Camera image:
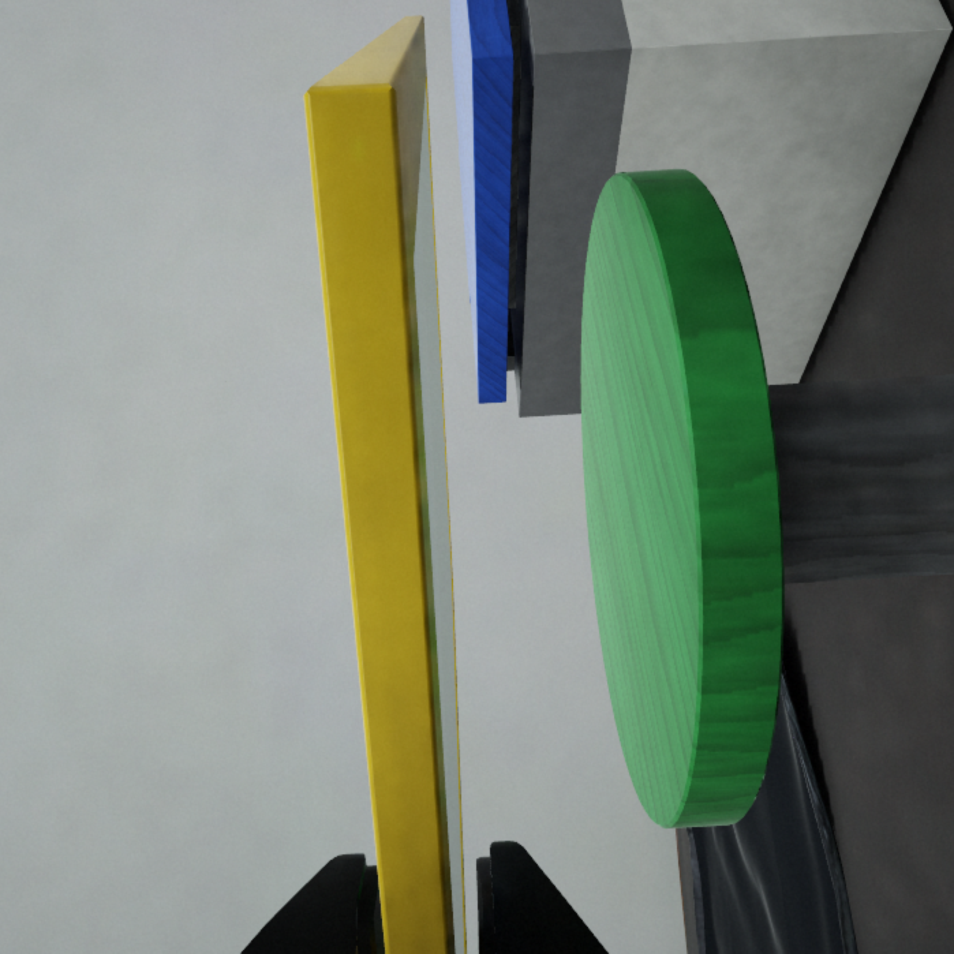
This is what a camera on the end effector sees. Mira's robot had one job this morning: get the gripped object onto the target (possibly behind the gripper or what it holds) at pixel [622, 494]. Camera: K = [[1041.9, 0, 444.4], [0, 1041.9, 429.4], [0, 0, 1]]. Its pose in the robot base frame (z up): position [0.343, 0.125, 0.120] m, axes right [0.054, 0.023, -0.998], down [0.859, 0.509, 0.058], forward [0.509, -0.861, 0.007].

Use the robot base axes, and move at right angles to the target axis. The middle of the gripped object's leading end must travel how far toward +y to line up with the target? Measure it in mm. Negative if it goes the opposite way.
-0.7

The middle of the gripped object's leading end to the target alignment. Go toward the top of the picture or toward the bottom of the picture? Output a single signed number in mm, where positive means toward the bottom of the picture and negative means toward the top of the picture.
-1.2

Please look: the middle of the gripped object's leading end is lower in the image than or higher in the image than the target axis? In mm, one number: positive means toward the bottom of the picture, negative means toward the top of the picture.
1.2

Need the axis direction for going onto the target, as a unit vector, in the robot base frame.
[0.00, 0.00, -1.00]

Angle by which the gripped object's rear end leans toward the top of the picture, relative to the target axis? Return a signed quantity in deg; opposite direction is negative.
1

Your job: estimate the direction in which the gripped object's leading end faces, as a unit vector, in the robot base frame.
[0.01, 0.00, -1.00]

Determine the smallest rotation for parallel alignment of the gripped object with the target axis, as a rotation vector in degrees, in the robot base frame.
[0, 0, 0]

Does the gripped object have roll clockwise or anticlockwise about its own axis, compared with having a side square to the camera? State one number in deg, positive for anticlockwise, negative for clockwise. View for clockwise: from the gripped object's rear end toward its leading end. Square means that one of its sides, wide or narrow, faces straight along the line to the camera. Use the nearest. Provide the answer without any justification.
-27

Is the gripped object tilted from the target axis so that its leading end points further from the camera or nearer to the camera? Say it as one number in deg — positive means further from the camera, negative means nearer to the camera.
0
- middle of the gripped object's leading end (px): (445, 515)
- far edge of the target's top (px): (584, 497)
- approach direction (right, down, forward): [1.00, -0.06, -0.01]
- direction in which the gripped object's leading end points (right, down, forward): [1.00, -0.05, -0.01]
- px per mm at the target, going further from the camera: 1.4
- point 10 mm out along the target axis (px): (536, 499)
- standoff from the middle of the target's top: 20.6 mm
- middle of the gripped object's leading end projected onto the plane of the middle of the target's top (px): (623, 504)
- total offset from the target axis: 1.2 mm
